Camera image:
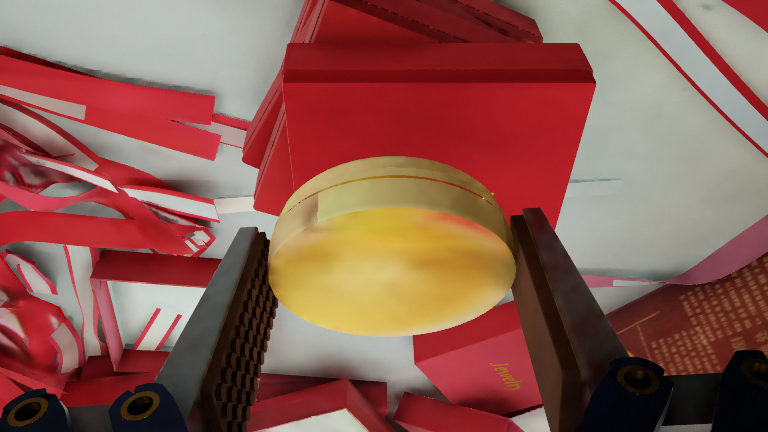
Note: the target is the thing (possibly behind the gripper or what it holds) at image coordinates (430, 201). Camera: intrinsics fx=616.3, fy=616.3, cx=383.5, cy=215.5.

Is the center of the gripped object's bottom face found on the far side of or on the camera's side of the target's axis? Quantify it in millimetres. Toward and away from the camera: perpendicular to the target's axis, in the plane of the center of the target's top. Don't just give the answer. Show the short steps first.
Leading end at (390, 227), target at (430, 201)
Gap along the axis ≈ 37.7 mm
Pushed straight on, it lands at (386, 139)
Its miss has a component of 65.1 px towards the camera
Scale that way ≈ 2.45 px/mm
Offset = 65.1 / 2.45 = 26.6 mm
Answer: camera's side, 26.6 mm

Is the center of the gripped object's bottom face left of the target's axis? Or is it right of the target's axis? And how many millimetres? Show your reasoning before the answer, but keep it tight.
Leading end at (390, 227), target at (430, 201)
Gap along the axis ≈ 37.7 mm
Pushed straight on, it lands at (386, 139)
Its miss has a component of 38.5 px left
Scale that way ≈ 3.17 px/mm
Offset = 38.5 / 3.17 = 12.1 mm
Answer: left, 12.1 mm

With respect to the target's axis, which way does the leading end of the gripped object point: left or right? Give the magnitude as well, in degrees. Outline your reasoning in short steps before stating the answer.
Leading end at (390, 227)
10 mm back along its center line: (391, 259)
If it were straight, that would be at (391, 255)
The difference has a component of 0.7 px left
At about 4.05 px/mm, that's 0.7 / 4.05 = 0.2 mm
Its rear end leans asin(0.2 / 10) = 1° that way, so its leading end points right
Answer: right, 1°

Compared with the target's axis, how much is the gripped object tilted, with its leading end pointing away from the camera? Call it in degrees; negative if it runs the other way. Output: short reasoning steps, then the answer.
Leading end at (390, 227)
10 mm back along its center line: (391, 259)
If it were straight, that would be at (391, 255)
The difference has a component of 4.6 px away from the camera
At about 2.76 px/mm, that's 4.6 / 2.76 = 1.7 mm
Its rear end leans asin(1.7 / 10) = 10° that way, so its leading end points towards the camera
Answer: -10

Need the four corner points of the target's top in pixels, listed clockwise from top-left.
(280, 82), (599, 82), (540, 288), (304, 290)

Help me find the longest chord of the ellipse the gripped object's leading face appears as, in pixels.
219 px

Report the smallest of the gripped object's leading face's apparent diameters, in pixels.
130 px

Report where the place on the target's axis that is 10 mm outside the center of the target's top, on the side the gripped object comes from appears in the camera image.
(432, 222)

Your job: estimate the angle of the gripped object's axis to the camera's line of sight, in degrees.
54°

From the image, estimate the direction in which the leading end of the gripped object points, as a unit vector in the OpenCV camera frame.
[-0.02, -0.80, 0.60]
